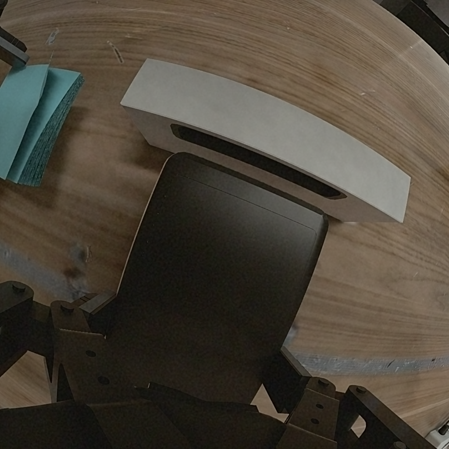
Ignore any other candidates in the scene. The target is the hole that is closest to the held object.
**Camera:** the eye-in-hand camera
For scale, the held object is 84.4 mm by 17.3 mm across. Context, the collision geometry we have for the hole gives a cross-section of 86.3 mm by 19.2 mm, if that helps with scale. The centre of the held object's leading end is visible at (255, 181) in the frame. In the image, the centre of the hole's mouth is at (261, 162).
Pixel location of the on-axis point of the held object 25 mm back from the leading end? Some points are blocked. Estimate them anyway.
(237, 230)
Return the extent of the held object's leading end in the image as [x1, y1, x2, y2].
[180, 146, 328, 212]
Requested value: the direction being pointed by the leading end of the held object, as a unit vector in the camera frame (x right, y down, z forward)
[0.36, -0.93, 0.07]
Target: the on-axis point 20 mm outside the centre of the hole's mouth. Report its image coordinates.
(248, 200)
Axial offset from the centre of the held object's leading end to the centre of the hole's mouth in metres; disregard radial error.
0.010 m
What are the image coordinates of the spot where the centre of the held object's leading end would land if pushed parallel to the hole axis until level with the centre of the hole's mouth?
(262, 163)
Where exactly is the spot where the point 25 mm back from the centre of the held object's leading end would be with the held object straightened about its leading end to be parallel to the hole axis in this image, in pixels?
(237, 230)
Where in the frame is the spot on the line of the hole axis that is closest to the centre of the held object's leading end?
(255, 181)
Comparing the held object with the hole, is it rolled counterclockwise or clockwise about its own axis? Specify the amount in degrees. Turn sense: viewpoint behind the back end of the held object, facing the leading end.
1° clockwise
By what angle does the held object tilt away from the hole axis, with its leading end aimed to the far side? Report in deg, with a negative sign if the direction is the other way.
3
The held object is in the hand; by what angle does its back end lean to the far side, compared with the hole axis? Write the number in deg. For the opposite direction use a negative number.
-3
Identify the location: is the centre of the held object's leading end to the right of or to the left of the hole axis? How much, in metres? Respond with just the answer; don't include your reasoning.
0.000 m
